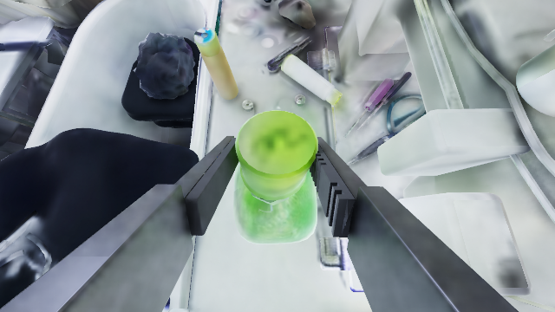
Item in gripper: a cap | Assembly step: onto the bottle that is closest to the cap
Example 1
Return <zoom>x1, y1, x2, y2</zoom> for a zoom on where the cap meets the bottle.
<zoom>220, 120, 350, 250</zoom>
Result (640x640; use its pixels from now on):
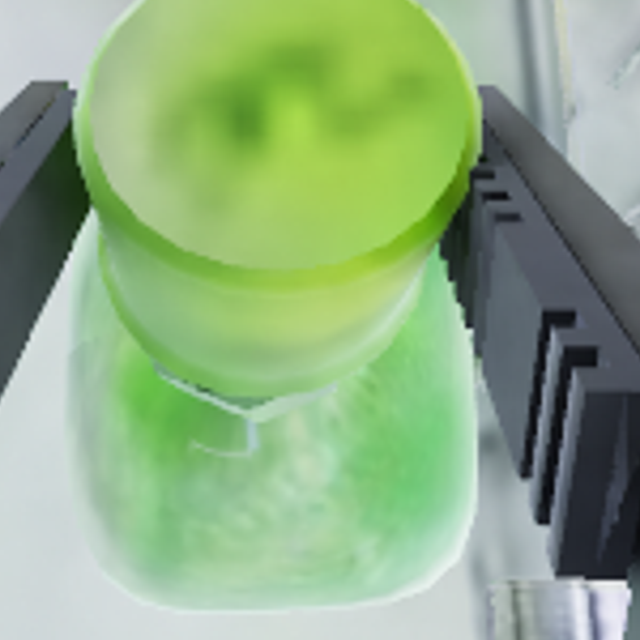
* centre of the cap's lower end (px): x=263, y=239
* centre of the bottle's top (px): x=248, y=279
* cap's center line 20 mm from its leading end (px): x=260, y=155
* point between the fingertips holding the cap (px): x=264, y=142
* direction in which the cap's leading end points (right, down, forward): [-0.01, 0.46, 0.89]
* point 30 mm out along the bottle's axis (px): x=229, y=216
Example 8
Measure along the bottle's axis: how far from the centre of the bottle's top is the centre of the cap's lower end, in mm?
Can't tell exactly when looking along the axis: probably 0 to 11 mm. A side view would settle it.
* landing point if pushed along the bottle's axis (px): x=266, y=254
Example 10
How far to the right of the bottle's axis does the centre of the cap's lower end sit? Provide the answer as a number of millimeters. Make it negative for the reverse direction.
2.1
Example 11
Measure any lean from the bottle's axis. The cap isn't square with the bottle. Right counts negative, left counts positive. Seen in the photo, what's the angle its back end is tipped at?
-1.6°
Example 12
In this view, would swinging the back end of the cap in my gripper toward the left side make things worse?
No
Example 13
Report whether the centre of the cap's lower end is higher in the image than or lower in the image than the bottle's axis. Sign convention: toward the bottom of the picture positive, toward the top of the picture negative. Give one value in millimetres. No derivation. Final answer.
-3.0
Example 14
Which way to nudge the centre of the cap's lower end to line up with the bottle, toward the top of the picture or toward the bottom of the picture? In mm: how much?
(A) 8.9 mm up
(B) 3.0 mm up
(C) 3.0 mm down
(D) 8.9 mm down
C
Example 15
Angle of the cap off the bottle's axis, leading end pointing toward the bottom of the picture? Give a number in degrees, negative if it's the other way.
10.2
